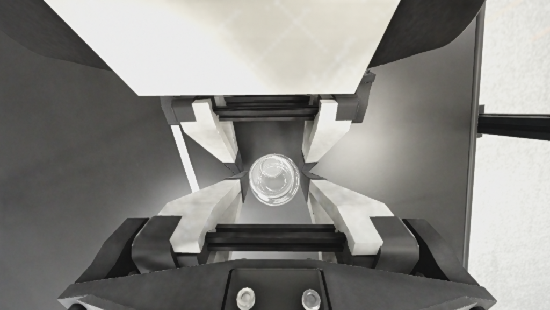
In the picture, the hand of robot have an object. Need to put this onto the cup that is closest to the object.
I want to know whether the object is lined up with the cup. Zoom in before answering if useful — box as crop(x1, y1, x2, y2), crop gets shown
crop(230, 130, 330, 230)
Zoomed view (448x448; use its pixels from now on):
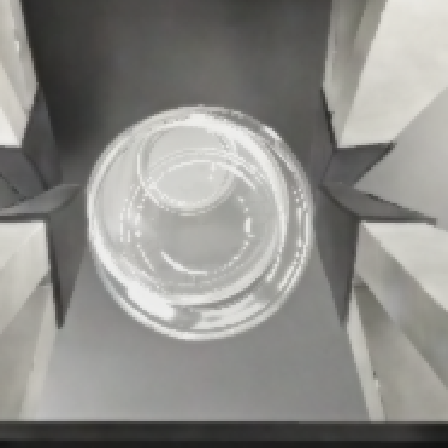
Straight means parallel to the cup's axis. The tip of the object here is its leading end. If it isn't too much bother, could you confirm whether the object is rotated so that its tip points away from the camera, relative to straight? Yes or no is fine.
Yes
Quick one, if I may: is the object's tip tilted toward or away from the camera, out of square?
Away
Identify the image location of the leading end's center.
(201, 222)
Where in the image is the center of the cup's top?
(186, 212)
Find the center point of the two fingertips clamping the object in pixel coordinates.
(201, 226)
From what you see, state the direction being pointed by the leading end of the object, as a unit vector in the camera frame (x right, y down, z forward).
[0.00, -0.01, 1.00]
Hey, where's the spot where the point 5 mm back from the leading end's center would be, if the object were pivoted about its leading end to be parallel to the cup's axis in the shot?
(201, 231)
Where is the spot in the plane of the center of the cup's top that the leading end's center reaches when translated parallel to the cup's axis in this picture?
(200, 212)
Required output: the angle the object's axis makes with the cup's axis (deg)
13.1°
